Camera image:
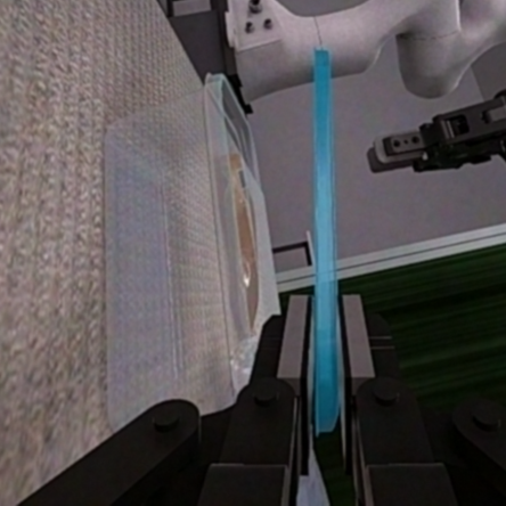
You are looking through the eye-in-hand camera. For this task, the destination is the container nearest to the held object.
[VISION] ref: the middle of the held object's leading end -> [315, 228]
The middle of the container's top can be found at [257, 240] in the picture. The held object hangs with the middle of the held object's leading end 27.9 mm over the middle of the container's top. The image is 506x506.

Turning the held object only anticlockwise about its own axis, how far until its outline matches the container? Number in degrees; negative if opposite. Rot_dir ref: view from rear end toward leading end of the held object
17
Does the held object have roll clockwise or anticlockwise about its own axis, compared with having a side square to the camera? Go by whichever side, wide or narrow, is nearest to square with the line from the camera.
clockwise
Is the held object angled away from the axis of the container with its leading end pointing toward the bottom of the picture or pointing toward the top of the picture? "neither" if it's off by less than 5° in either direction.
up
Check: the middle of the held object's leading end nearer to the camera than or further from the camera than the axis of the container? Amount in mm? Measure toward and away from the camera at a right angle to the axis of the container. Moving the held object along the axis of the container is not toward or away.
Hard to tell from this view: probably between 29 mm nearer and 10 mm nearer. A closer look or another angle would help.
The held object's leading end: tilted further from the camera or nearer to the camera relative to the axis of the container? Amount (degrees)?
0°
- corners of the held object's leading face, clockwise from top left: [313, 24], [315, 152], [316, 439], [314, 420]
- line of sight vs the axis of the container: 83°
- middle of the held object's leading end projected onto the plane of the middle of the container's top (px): [253, 241]
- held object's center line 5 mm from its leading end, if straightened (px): [326, 226]
